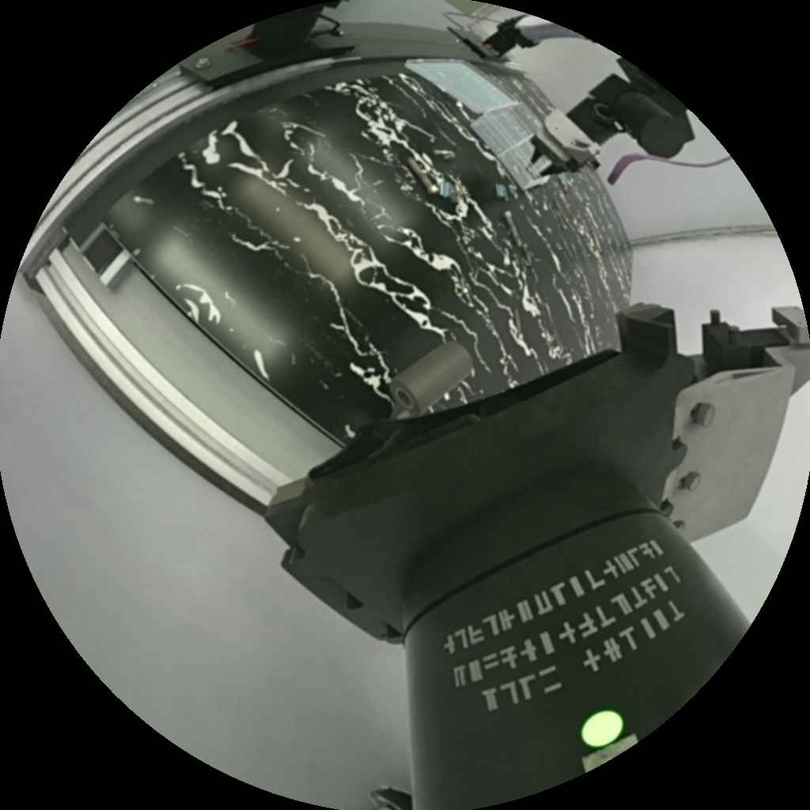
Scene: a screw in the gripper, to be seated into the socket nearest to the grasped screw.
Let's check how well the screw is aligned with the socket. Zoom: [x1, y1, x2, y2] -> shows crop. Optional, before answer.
[350, 360, 450, 460]
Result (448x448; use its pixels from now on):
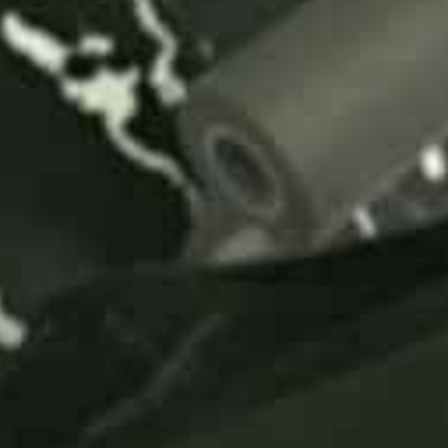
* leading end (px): (264, 242)
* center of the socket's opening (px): (243, 172)
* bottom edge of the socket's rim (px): (272, 209)
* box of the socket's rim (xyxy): [211, 132, 275, 211]
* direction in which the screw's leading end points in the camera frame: [0.72, -0.57, 0.40]
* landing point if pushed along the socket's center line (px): (290, 222)
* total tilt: 1°
